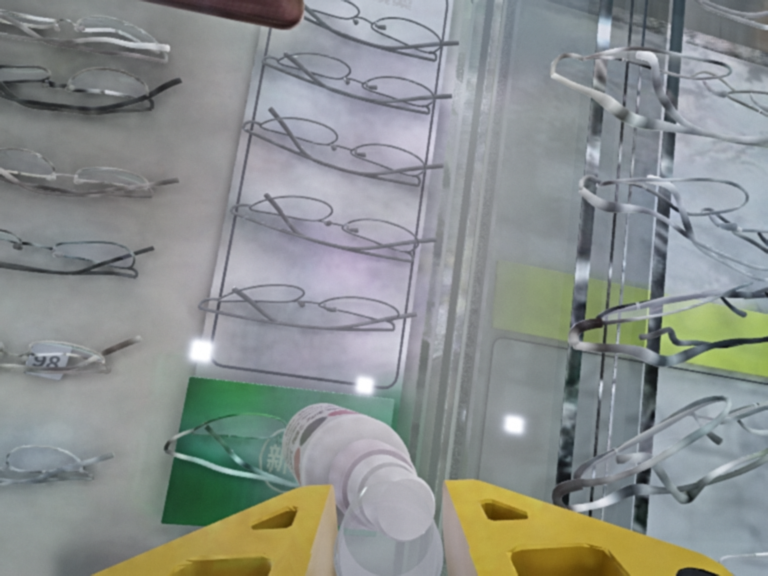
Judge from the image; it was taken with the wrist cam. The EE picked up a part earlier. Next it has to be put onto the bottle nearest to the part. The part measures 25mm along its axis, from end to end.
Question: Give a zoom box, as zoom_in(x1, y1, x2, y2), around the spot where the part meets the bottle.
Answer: zoom_in(300, 316, 560, 576)
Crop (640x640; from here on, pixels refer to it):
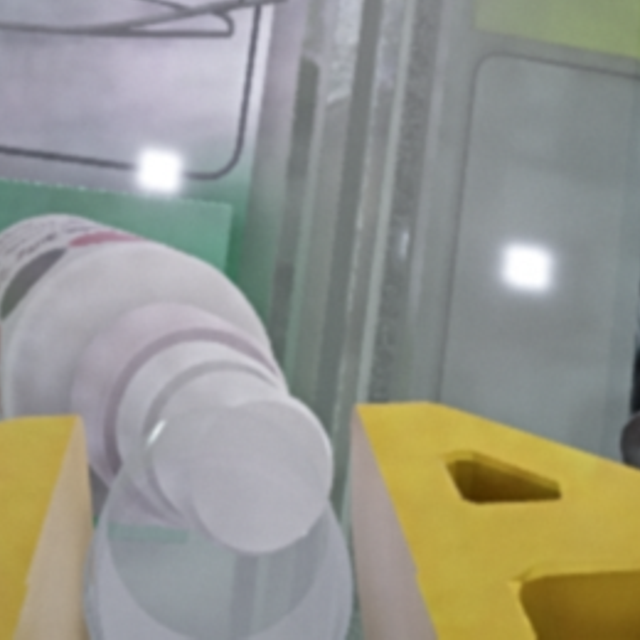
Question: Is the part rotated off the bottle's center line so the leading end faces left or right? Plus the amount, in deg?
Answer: 14° right
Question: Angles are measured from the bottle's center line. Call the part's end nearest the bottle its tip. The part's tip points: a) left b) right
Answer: b
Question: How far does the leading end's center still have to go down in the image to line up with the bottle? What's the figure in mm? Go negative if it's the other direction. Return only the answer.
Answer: -2
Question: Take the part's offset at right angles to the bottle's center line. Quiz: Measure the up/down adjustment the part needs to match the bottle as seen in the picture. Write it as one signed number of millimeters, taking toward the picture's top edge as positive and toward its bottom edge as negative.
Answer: +2 mm
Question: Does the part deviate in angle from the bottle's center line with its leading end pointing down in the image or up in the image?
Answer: Down
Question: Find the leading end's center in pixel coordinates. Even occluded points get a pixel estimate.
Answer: [217, 521]
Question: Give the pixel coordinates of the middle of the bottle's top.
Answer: [260, 475]
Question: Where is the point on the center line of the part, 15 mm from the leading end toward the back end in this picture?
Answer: [217, 559]
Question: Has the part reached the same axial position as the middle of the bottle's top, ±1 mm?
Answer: No
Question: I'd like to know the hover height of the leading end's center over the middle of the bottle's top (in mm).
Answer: 6
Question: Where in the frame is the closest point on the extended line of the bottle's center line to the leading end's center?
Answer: [281, 492]
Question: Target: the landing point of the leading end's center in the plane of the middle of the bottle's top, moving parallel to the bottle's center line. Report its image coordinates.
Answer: [199, 503]
